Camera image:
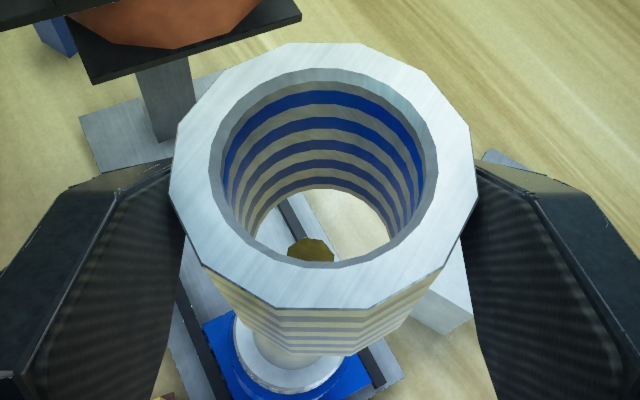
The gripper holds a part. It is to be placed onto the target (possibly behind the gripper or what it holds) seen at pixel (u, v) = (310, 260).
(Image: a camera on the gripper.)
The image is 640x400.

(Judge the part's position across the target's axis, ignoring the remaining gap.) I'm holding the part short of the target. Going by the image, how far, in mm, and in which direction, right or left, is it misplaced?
2 mm, right
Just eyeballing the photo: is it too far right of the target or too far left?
It's too far right.
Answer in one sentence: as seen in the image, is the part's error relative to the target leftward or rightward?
Its error is rightward.
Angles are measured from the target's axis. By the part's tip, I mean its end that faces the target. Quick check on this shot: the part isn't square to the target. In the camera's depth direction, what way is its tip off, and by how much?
Away from the camera, 2.9°
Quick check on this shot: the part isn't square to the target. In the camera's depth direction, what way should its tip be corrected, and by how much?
Toward the camera, 2.9°
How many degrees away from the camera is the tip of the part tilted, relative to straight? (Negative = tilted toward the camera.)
2.9°
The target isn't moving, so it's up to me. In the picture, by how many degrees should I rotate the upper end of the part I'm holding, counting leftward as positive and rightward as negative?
-5.6°
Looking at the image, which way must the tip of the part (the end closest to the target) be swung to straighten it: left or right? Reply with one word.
left
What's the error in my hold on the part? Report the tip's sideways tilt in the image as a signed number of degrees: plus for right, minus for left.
5.6°
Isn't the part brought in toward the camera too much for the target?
No
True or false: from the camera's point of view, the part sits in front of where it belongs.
False
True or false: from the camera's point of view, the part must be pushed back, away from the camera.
False
